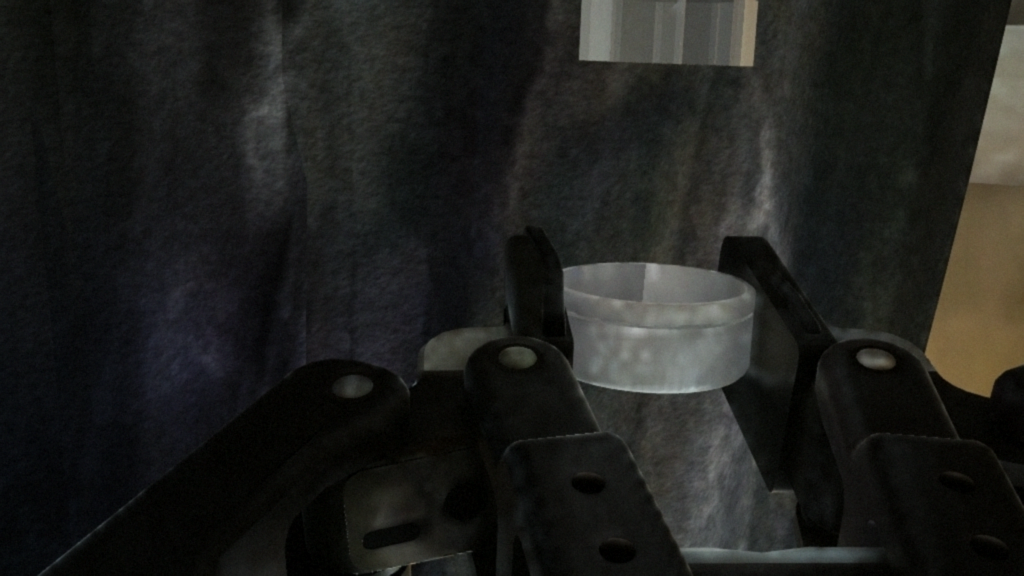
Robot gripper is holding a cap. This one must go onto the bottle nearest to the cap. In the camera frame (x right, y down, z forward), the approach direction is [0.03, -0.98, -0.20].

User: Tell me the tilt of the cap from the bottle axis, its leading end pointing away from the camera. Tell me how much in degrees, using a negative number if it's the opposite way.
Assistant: -1
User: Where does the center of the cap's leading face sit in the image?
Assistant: (651, 281)
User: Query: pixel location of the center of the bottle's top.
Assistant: (666, 63)
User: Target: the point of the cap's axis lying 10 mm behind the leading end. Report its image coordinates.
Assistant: (647, 351)
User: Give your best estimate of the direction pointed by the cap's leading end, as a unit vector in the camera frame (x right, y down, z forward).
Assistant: [0.03, -0.98, -0.21]
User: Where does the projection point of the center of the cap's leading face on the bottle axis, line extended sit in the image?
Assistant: (653, 280)
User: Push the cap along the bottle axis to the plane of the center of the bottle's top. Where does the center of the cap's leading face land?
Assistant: (664, 63)
